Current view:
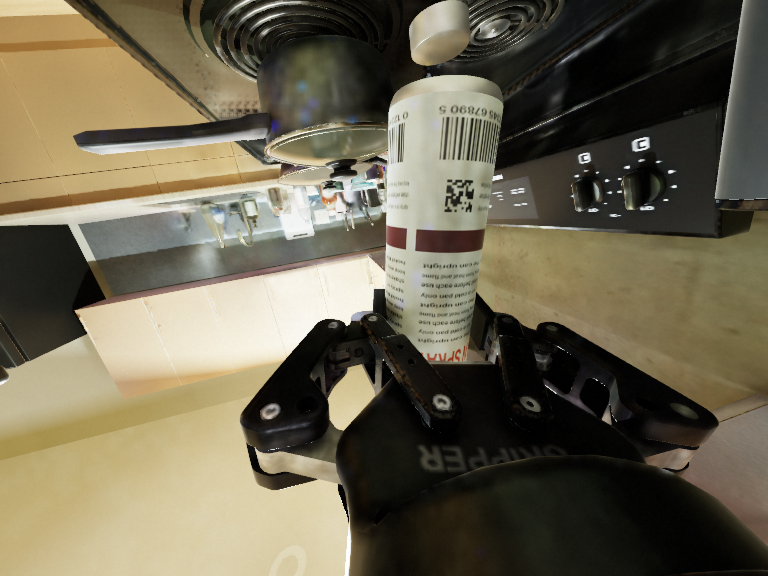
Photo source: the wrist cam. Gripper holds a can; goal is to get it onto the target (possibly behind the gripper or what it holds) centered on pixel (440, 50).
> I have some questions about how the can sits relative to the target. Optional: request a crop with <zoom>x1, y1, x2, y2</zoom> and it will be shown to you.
<zoom>230, 0, 600, 370</zoom>
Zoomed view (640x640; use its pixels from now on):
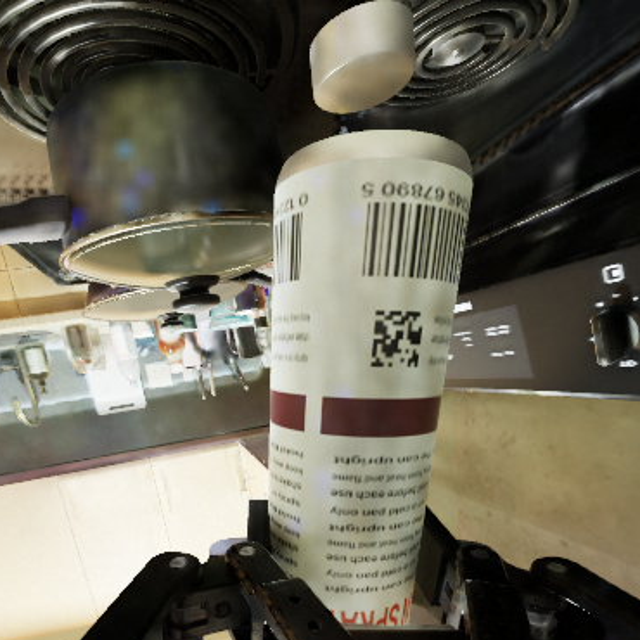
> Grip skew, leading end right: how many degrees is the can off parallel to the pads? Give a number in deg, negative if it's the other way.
0
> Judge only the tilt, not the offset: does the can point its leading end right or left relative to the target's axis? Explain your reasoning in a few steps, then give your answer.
Leading end at (371, 170)
50 mm back along its center line: (355, 360)
If it were straight, that would be at (384, 359)
The difference has a component of 29.0 px left
At about 3.34 px/mm, that's 29.0 / 3.34 = 8.7 mm
Its tail end leans asin(8.7 / 50) = 10° that way, so its leading end points right
=> right
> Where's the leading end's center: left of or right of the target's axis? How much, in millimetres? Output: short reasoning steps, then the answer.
Leading end at (371, 170), target at (363, 87)
Gap along the axis ≈ 19.0 mm
Pushed straight on, it lands at (365, 86)
Its miss has a component of 2.3 px right
Scale that way ≈ 4.09 px/mm
Offset = 2.3 / 4.09 = 0.6 mm
=> 0.6 mm right
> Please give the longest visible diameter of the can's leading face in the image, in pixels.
191
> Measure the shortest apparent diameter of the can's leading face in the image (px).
71
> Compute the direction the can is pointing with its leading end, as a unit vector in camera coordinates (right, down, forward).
[0.02, -0.94, -0.33]
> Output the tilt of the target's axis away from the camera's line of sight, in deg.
66
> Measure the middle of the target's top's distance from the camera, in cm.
16.0 cm
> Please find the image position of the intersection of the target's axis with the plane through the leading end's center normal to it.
(369, 171)
